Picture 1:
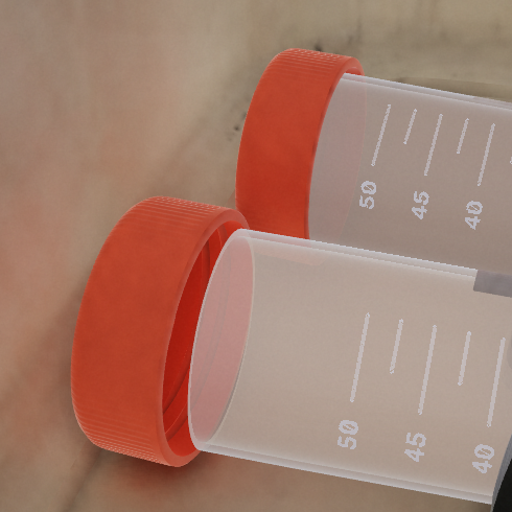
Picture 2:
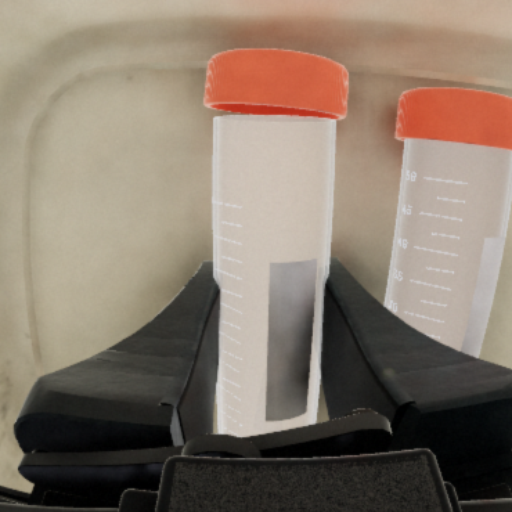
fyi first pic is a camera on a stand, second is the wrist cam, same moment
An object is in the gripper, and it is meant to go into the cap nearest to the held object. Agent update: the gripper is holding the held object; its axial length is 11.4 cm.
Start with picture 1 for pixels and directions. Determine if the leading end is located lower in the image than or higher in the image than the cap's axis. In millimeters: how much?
0 mm
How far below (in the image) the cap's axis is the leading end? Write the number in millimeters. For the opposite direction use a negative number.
0
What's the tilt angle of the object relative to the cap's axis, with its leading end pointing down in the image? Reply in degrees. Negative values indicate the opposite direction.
2
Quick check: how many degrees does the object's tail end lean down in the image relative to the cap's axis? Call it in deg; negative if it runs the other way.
-2
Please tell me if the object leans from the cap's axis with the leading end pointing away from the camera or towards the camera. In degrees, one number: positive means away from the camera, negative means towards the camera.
-3
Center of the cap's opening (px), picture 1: (211, 337)
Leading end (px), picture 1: (223, 338)
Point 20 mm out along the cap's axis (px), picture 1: (355, 369)
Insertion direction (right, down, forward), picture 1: [-0.96, -0.19, 0.18]
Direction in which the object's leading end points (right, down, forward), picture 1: [-0.98, -0.17, 0.12]
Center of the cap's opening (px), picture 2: (274, 111)
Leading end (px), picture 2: (274, 119)
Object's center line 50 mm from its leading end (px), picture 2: (270, 313)
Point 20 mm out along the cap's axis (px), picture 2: (267, 192)
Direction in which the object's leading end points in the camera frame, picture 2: [0.02, -0.99, -0.12]
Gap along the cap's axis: 2 mm
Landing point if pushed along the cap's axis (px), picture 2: (275, 111)
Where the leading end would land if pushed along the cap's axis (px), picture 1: (211, 336)
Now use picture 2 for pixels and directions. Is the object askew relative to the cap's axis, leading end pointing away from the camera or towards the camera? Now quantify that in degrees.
Towards, 1 degree
